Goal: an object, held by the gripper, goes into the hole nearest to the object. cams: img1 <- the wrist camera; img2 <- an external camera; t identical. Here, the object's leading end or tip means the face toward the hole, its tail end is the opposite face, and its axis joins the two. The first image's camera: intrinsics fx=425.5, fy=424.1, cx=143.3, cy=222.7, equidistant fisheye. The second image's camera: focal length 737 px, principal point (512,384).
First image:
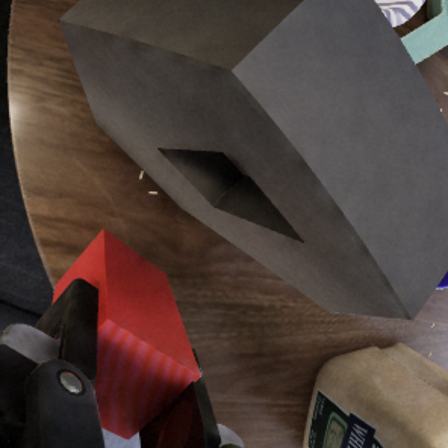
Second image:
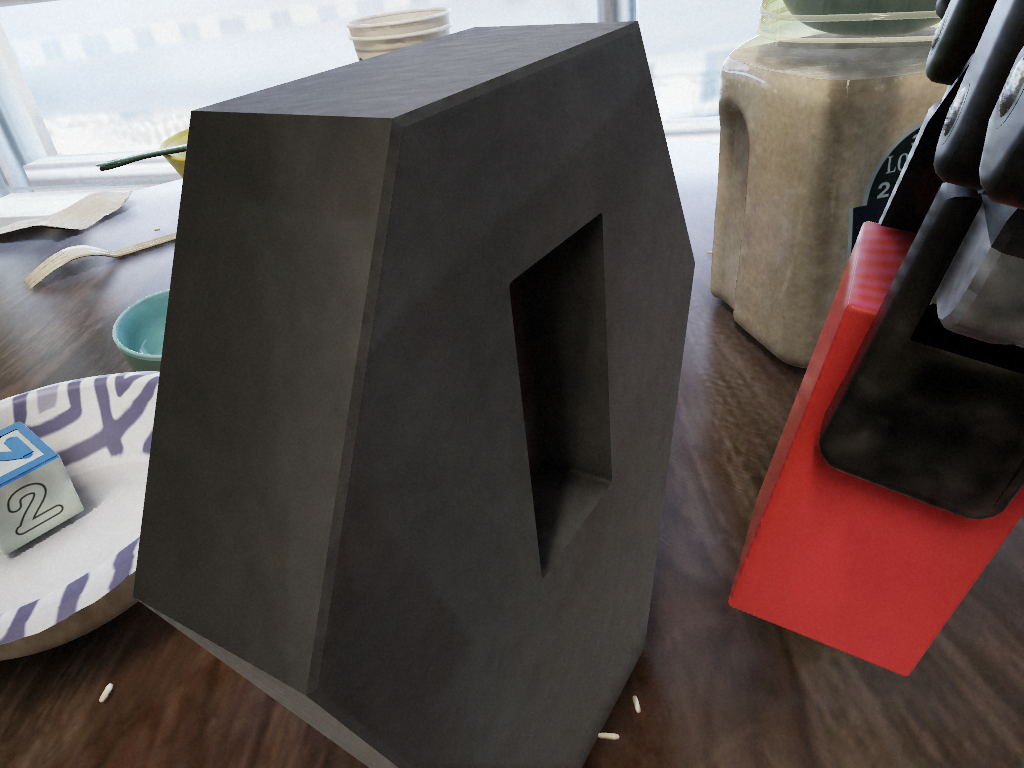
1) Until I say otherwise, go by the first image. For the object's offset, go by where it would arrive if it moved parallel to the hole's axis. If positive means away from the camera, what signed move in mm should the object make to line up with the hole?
+1.6 mm
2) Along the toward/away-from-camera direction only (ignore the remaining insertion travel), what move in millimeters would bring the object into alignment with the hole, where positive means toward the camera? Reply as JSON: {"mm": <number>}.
{"mm": -1.6}
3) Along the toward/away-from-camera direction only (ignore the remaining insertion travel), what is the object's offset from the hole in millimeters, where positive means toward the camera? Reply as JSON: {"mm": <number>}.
{"mm": 1.6}
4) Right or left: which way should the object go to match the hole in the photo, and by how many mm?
Left, 4.9 mm
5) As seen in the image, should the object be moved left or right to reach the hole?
Left
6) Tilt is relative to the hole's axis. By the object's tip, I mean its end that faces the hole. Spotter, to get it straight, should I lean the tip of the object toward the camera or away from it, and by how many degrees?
Away from the camera, 12°
